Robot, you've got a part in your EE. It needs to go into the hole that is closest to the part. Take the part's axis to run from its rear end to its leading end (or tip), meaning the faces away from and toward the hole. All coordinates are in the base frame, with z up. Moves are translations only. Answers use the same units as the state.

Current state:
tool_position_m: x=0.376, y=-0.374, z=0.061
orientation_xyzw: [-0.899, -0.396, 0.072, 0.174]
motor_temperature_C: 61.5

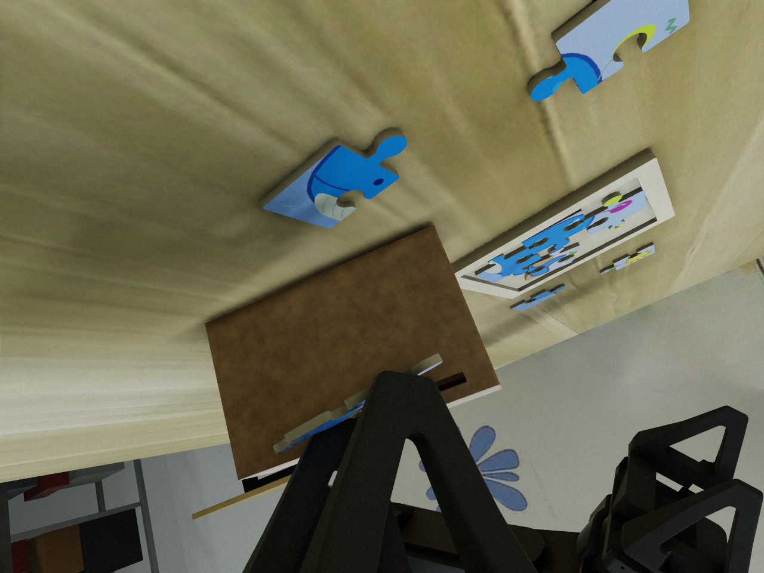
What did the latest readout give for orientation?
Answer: [-0.899, -0.396, 0.072, 0.174]
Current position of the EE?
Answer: x=0.376, y=-0.374, z=0.061
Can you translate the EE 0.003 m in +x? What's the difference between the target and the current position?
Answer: x=0.003, y=0.000, z=0.000
